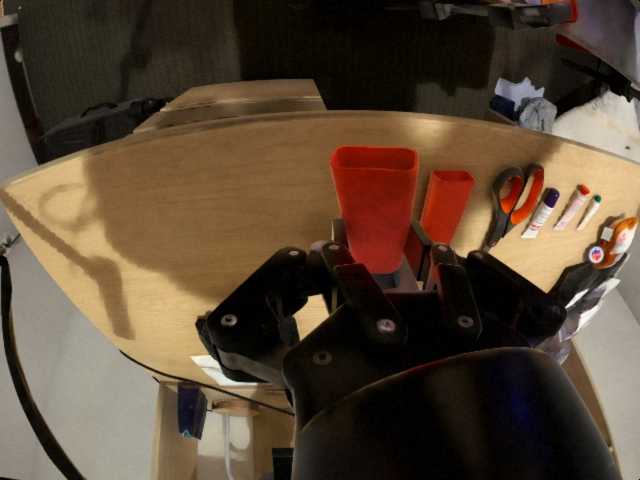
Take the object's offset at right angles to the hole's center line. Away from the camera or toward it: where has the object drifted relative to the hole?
Away from it

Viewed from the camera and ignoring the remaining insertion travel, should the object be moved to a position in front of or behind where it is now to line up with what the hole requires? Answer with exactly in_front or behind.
in_front

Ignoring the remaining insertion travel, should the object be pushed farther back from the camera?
No.

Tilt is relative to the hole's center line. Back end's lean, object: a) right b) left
b

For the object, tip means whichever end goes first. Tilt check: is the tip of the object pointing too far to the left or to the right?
right

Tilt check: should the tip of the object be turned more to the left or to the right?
left

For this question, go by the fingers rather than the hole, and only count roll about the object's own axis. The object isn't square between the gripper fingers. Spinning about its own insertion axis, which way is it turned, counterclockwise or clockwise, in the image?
clockwise

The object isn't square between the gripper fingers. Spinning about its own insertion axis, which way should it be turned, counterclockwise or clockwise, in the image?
counterclockwise

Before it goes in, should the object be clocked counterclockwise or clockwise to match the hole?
counterclockwise
